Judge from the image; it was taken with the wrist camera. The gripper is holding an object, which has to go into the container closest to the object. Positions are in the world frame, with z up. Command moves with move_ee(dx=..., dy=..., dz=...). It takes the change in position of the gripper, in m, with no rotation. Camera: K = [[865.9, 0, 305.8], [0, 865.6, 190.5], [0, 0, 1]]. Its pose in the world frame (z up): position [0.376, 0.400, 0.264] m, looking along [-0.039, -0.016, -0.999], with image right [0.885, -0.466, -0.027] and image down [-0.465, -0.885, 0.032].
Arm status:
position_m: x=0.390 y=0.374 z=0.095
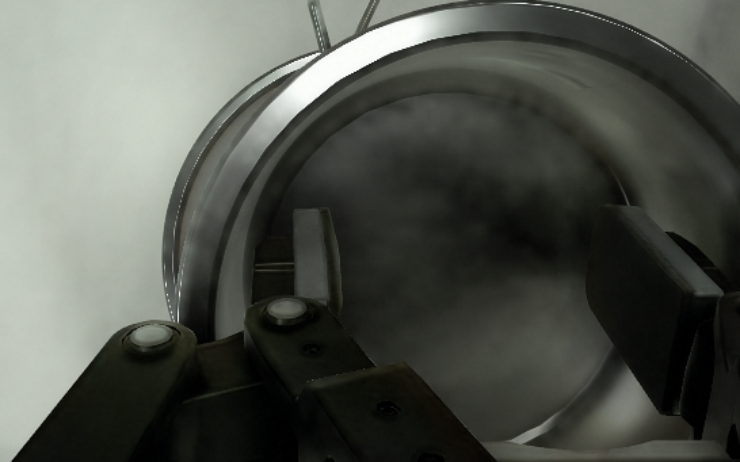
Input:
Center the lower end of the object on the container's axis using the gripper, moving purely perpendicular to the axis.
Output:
move_ee(dx=-0.011, dy=0.008, dz=0.000)
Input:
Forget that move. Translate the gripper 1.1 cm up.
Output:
move_ee(dx=0.000, dy=0.000, dz=0.011)
